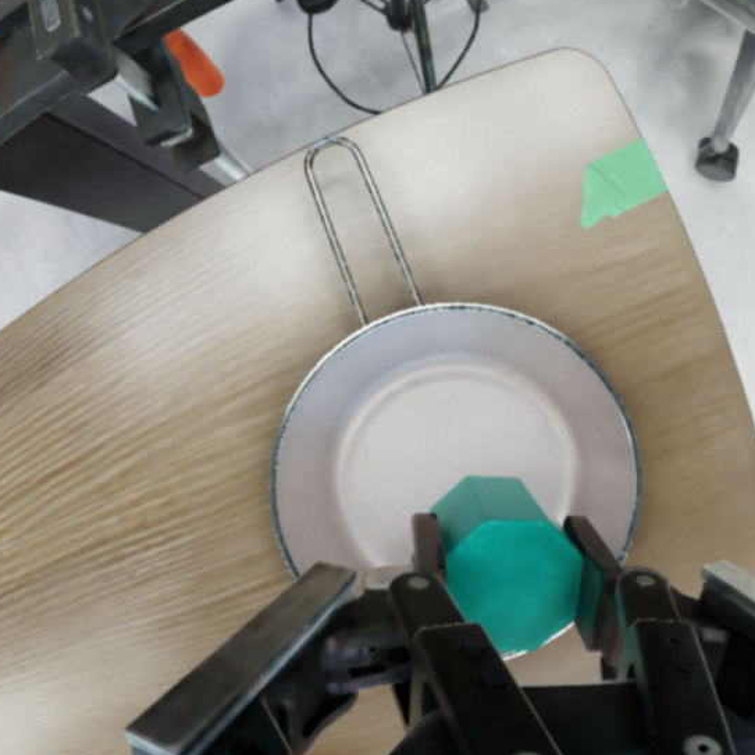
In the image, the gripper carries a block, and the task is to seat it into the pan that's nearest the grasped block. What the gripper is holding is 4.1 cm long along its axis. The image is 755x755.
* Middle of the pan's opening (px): [458, 498]
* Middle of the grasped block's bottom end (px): [488, 532]
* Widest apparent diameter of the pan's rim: 358 px
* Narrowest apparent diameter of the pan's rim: 347 px
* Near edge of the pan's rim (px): [408, 318]
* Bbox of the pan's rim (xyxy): [278, 311, 635, 660]
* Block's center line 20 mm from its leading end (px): [498, 557]
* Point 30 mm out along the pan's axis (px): [463, 522]
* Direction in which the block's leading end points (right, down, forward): [0.02, -0.26, 0.97]
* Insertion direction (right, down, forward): [0.07, -0.20, 0.98]

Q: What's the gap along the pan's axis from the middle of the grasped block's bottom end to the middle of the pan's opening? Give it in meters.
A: Can't tell exactly when looking along the axis: roughly 0.023 to 0.046 m. A side view would settle it.
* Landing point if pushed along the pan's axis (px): [480, 508]
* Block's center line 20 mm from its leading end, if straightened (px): [495, 553]

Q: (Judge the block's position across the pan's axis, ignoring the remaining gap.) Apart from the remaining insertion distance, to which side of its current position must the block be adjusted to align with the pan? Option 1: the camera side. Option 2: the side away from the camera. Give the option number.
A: 1

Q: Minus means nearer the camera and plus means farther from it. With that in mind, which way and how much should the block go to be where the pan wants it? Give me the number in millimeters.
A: -6 mm

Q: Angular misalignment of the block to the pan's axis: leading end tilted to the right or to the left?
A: Left

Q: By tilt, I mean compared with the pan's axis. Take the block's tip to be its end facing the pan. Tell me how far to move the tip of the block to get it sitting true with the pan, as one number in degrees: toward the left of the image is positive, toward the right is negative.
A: -2°

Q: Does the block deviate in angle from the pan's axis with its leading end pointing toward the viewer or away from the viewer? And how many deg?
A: 4° toward

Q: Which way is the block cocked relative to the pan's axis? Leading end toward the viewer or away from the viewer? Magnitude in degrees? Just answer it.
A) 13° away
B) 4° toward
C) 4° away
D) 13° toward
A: B
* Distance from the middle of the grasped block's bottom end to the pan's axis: 0.009 m
